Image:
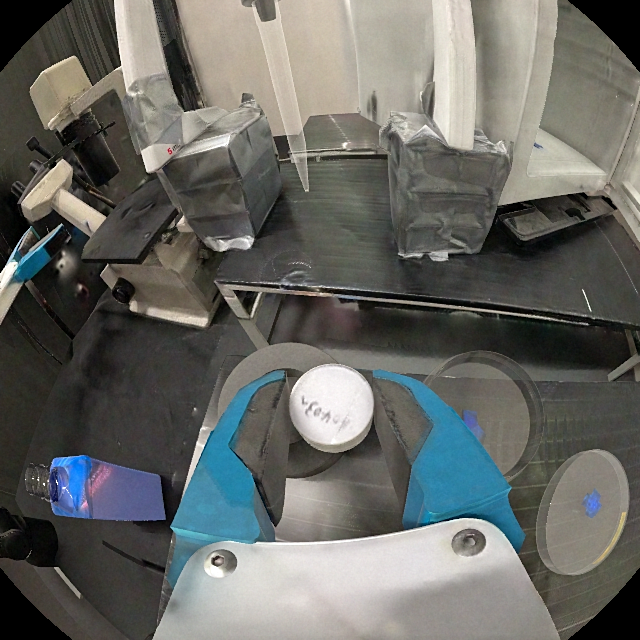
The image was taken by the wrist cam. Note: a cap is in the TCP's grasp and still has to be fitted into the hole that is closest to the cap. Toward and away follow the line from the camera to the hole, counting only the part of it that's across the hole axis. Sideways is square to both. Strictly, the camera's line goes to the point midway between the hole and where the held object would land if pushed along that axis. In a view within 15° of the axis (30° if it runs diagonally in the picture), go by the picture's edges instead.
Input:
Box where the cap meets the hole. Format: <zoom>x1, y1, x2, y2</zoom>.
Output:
<zoom>220, 220, 540, 540</zoom>
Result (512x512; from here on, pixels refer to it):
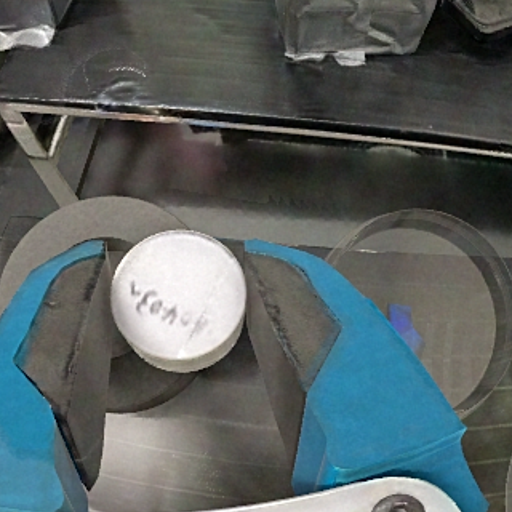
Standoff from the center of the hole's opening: 4.7 mm
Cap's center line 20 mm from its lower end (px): (178, 295)
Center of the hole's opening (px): (99, 295)

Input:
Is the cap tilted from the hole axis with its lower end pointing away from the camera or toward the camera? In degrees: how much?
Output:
Away, 2 degrees
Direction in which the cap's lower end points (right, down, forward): [0.11, 0.53, 0.84]
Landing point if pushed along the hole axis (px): (183, 314)

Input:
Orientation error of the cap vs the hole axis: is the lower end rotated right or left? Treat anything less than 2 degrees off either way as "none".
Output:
none
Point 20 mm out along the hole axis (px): (83, 277)

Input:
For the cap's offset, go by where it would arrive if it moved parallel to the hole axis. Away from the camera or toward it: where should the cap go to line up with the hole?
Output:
Away from it

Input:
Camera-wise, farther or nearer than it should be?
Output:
Nearer
